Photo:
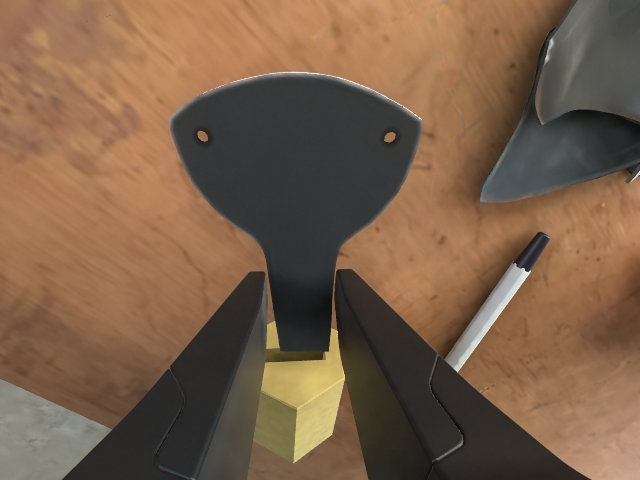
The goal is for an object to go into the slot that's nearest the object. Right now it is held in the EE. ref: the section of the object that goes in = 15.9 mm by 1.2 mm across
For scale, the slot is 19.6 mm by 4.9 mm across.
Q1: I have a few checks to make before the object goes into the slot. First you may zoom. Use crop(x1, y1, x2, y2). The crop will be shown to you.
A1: crop(140, 180, 420, 460)
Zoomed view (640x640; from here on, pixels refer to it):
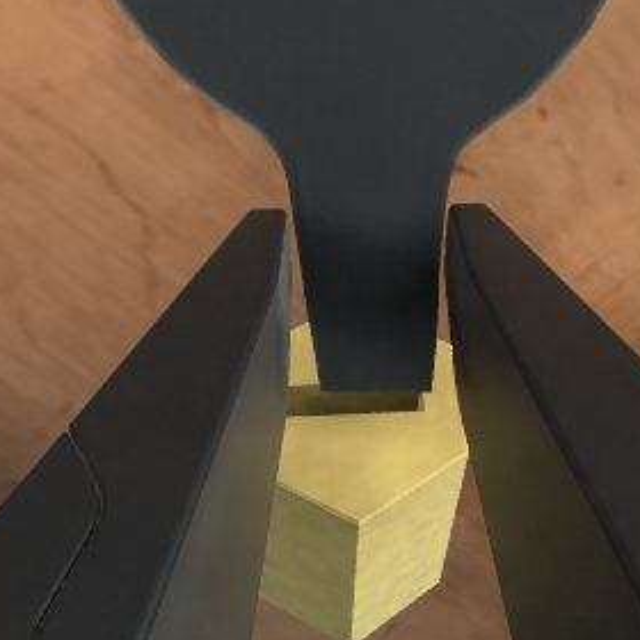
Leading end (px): (376, 388)
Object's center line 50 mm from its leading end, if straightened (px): (402, 63)
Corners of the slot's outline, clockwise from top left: (283, 385), (421, 380), (425, 410), (281, 417)
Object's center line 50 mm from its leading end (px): (359, 28)

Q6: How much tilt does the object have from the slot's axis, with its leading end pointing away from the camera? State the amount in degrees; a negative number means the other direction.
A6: -7

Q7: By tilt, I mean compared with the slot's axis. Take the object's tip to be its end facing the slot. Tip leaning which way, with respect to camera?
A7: Toward the camera.
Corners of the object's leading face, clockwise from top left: (321, 384), (432, 385), (432, 392), (320, 392)
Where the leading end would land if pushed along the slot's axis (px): (373, 427)

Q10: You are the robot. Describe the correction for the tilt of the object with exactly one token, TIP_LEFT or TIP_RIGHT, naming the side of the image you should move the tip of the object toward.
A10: TIP_LEFT

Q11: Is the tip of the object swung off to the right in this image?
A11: Yes.
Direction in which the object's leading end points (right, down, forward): [0.01, 0.85, 0.53]
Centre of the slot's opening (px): (353, 398)
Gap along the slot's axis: 9 mm

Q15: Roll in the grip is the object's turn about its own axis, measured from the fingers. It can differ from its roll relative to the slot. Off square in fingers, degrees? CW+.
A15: +6°

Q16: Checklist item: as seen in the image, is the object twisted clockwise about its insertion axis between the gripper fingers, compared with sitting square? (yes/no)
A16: Yes

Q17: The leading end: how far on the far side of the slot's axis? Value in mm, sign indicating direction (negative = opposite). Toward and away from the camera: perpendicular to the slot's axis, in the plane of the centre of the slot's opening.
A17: -4

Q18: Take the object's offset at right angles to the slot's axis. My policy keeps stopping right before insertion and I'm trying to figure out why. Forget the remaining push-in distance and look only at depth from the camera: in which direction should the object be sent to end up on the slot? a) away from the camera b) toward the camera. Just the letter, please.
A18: a

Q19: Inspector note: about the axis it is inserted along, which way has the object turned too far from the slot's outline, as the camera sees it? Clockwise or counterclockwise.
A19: clockwise

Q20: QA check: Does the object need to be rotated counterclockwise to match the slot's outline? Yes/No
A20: Yes
